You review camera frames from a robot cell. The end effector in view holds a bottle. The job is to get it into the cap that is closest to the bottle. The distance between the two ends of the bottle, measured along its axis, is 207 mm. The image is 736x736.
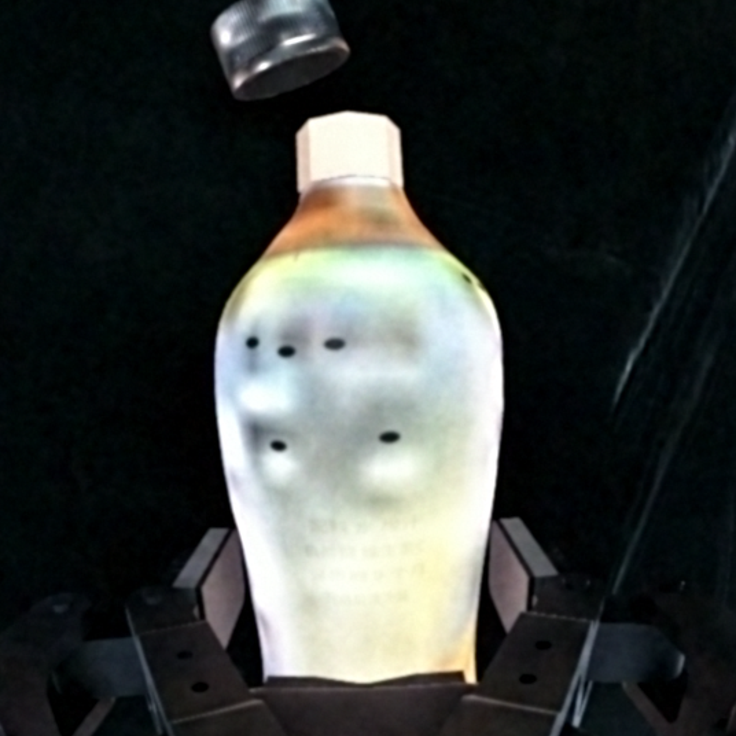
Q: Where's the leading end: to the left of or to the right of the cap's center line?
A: Right
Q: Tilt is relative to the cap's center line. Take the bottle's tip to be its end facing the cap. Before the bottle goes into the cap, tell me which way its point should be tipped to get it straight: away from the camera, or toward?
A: Toward
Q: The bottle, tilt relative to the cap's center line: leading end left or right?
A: Right
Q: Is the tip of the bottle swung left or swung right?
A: It's swung right.
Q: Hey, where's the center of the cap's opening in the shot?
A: (291, 74)
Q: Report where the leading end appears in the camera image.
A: (347, 130)
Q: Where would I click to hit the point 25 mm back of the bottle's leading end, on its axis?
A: (352, 227)
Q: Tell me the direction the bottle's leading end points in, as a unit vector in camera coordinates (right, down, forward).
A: [-0.04, -1.00, -0.06]
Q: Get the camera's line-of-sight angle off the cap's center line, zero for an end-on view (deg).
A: 75°
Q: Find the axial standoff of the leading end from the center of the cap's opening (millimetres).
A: 19.1 mm
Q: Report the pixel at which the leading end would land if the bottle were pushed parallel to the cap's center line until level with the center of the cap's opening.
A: (321, 63)
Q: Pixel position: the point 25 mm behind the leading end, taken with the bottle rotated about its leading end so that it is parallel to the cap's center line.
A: (382, 223)
